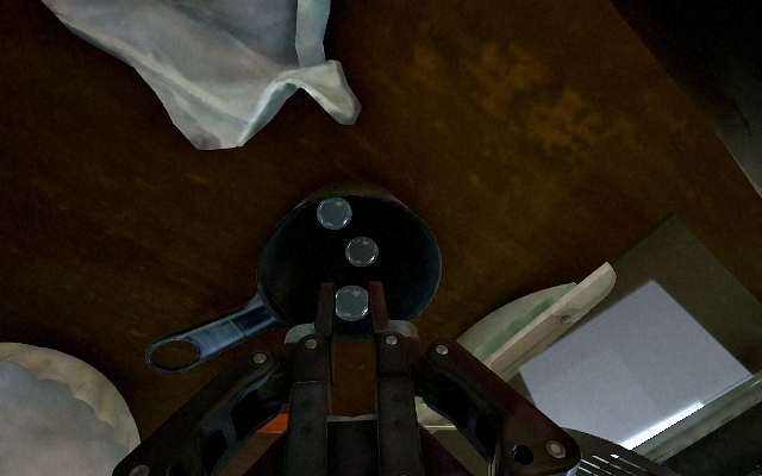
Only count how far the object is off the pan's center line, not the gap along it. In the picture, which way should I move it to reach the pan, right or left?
left
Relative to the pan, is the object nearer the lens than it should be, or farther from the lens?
Farther
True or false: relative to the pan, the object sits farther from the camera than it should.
True
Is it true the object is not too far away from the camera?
No
